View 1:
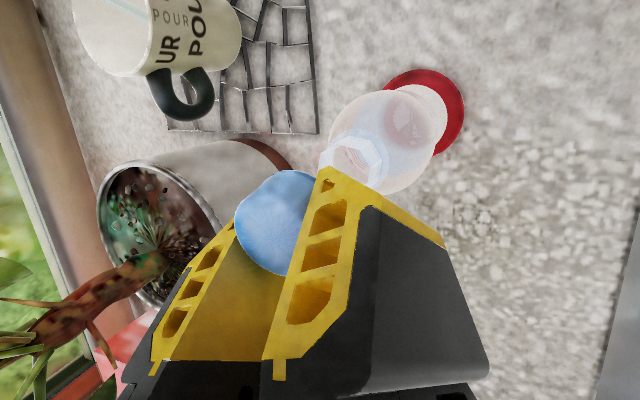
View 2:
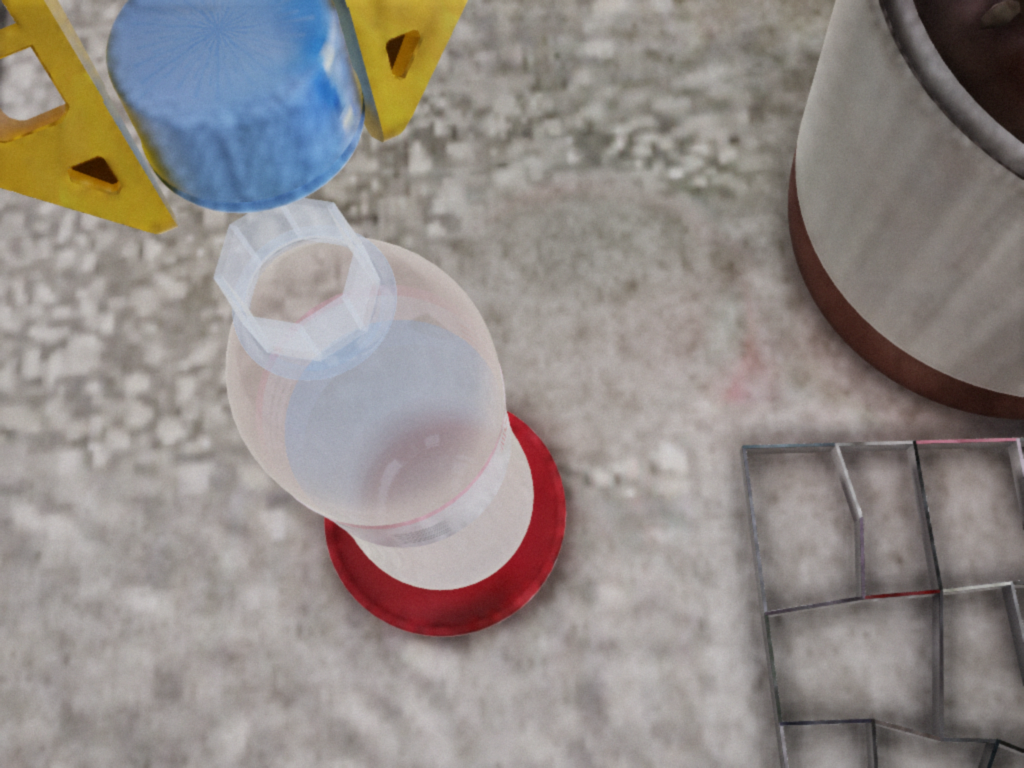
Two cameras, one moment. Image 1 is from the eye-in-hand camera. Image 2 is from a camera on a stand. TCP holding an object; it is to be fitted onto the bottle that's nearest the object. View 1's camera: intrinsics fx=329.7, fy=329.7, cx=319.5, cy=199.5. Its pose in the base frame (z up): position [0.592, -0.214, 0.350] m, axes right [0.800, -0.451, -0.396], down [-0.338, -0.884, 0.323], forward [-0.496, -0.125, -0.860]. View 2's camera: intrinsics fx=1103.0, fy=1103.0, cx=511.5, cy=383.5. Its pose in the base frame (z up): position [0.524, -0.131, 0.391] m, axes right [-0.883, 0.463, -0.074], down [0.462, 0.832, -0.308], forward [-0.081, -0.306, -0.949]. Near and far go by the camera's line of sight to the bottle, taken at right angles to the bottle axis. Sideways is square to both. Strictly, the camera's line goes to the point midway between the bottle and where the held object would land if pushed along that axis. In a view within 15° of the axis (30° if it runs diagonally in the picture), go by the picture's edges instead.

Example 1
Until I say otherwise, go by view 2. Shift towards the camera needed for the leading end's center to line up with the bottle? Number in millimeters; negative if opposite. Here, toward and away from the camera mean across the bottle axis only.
2
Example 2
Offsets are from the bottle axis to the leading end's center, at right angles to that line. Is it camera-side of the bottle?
No.
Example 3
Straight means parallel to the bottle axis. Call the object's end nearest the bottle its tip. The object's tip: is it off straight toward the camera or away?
Toward, by 7°.
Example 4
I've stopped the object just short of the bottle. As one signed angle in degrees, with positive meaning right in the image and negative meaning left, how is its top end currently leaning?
6°
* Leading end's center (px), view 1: (300, 210)
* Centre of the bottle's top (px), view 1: (344, 171)
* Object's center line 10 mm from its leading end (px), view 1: (286, 225)
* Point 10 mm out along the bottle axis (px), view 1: (336, 177)
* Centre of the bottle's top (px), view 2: (288, 260)
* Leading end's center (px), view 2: (256, 125)
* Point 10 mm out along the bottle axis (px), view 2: (272, 235)
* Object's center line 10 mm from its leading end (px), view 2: (237, 77)
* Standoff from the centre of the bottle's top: 35 mm
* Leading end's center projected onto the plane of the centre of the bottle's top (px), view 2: (315, 230)
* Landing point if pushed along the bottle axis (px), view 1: (334, 183)
